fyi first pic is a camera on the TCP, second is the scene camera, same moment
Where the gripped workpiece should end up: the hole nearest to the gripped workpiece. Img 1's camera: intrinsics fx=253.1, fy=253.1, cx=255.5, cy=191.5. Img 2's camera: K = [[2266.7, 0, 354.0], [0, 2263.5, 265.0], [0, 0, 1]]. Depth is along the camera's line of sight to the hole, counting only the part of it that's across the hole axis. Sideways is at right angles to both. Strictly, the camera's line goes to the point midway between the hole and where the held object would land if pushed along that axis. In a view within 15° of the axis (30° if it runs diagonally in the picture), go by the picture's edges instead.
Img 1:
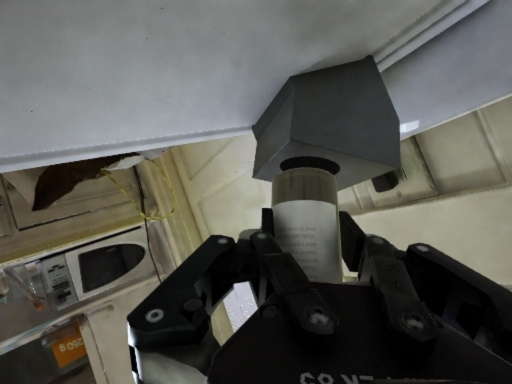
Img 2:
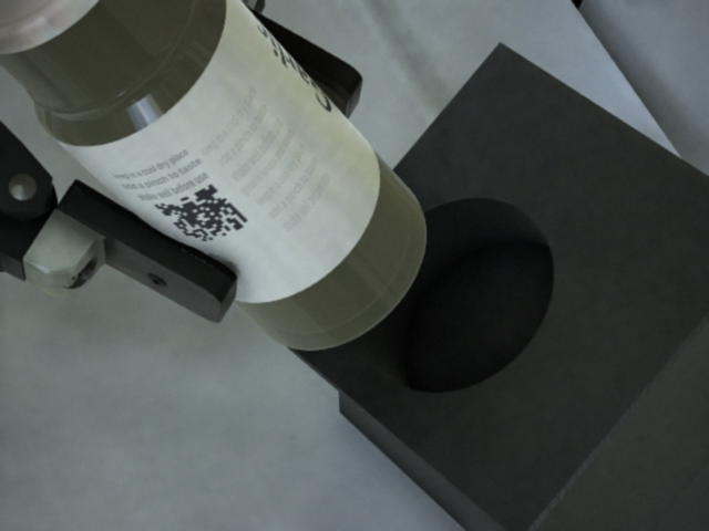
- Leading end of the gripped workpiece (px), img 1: (303, 179)
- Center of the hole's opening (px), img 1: (309, 168)
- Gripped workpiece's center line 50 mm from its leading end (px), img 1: (304, 253)
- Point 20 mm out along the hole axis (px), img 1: (307, 193)
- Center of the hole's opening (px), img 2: (454, 293)
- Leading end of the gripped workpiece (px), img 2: (341, 266)
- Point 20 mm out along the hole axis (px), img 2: (413, 253)
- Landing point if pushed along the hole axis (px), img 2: (376, 297)
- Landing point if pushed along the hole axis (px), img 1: (305, 158)
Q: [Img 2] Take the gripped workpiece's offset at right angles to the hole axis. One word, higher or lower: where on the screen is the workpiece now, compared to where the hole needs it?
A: lower
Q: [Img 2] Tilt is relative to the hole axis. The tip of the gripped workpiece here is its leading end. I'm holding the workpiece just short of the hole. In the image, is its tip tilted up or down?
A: Down
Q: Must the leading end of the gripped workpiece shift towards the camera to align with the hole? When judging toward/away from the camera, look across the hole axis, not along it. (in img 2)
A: Yes
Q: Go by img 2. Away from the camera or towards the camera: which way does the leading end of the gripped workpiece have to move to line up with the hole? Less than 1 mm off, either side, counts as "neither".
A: Towards
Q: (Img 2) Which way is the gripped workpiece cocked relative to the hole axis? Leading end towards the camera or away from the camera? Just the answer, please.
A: Towards
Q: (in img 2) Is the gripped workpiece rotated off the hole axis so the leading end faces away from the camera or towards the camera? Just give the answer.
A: Towards
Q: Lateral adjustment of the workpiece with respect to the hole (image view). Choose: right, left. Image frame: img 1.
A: Right
